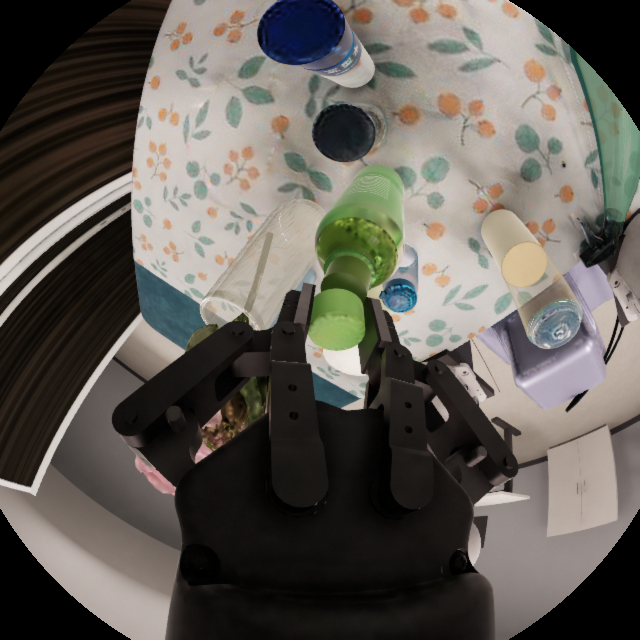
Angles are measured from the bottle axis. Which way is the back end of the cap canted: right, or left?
It's canted right.
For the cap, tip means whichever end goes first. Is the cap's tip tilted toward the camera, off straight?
No.
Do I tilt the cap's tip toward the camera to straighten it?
Yes.
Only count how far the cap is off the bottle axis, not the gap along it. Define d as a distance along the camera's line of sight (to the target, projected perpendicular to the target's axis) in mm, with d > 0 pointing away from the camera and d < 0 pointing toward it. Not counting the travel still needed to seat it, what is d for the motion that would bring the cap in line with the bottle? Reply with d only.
-6.2
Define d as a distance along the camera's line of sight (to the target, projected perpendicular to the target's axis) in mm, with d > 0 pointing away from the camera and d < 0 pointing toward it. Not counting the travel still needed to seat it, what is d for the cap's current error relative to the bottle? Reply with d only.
6.2
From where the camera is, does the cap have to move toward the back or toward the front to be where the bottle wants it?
front
